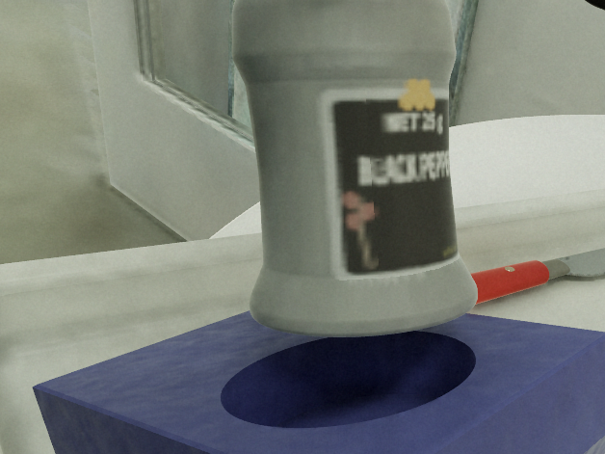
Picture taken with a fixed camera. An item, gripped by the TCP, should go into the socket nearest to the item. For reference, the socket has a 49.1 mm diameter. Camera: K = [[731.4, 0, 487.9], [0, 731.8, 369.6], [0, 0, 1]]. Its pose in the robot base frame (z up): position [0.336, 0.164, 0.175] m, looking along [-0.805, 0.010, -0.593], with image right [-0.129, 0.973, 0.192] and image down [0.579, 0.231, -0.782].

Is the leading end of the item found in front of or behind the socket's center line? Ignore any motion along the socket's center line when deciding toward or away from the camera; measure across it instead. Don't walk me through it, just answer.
behind
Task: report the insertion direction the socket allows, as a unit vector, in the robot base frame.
[0.23, 0.31, -0.92]
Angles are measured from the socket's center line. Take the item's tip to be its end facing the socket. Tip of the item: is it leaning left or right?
Left.
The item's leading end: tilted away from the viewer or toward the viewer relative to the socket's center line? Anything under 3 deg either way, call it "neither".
neither
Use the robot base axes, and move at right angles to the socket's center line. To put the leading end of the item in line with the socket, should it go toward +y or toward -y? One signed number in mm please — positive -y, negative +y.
+3.1
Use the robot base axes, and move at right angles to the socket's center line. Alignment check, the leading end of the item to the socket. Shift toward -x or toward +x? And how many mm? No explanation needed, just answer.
+x, 6.8 mm
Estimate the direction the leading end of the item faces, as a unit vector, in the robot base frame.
[0.27, 0.24, -0.93]
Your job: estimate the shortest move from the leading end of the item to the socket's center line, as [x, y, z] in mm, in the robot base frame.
[6.8, -3.1, 0.7]
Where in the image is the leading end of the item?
(366, 305)
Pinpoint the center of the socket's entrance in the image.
(351, 371)
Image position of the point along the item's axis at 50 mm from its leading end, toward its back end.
(344, 28)
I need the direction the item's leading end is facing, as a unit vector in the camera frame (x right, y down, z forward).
[0.02, 0.94, 0.34]
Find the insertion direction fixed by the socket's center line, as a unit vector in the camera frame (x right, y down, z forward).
[0.09, 0.93, 0.37]
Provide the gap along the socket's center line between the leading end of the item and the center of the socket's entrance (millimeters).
11.1 mm
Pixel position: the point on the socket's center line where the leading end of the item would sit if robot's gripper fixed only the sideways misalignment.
(341, 317)
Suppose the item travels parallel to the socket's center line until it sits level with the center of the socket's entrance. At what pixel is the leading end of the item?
(375, 358)
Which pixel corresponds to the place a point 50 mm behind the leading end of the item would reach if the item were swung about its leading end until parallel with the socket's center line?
(322, 29)
